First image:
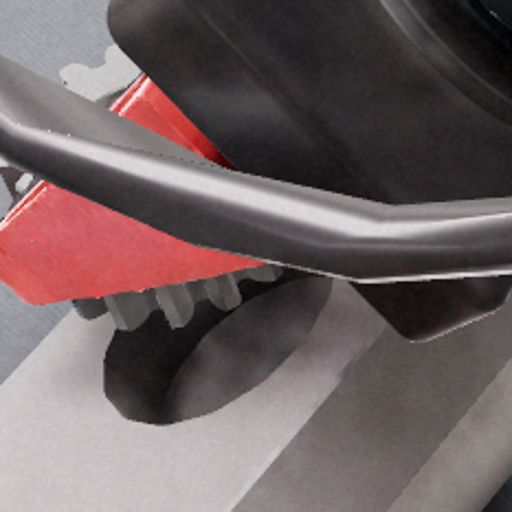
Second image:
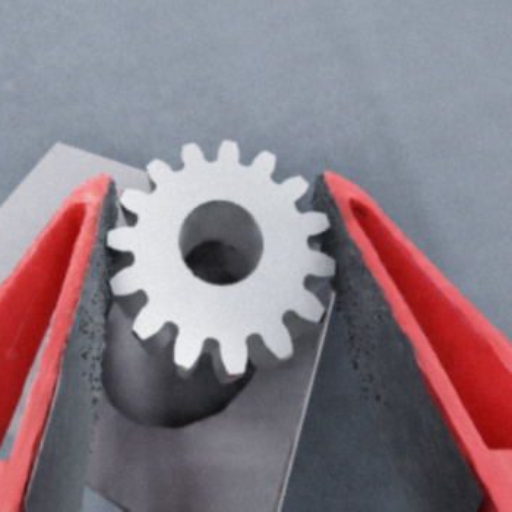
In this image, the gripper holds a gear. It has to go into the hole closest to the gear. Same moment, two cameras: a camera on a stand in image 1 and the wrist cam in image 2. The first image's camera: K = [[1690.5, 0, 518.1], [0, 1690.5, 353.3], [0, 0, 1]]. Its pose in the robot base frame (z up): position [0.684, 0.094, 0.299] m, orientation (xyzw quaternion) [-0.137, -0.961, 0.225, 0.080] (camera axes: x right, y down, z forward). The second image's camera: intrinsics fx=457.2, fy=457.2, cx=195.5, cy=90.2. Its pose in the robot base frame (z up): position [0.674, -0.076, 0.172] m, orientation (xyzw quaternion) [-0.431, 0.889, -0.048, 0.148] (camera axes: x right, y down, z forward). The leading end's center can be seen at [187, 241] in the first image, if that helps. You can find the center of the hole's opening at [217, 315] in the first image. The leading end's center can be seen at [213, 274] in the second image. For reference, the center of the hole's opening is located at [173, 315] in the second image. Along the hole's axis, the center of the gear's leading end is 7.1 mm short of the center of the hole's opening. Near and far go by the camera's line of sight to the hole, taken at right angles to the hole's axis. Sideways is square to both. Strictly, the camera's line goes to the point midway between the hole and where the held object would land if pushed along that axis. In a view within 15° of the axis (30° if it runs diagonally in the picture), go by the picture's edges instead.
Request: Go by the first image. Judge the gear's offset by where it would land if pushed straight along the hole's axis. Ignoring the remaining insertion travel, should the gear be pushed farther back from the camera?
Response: No.
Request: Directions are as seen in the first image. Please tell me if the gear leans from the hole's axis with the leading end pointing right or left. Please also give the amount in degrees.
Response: Left, 14°
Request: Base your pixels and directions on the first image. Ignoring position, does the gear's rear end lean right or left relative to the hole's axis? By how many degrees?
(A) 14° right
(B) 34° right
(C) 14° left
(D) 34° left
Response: A
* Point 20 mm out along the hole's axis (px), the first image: [142, 230]
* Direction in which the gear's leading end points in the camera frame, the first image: [0.19, 0.72, 0.67]
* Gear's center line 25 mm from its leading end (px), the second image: [220, 242]
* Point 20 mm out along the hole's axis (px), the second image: [159, 274]
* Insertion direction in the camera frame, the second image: [0.11, 0.74, 0.67]
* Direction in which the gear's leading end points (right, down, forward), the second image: [-0.02, 0.57, 0.82]
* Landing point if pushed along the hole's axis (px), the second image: [216, 288]
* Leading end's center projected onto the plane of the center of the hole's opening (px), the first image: [211, 270]
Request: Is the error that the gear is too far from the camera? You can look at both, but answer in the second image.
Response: Yes
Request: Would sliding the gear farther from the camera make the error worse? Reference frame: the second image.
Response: Yes
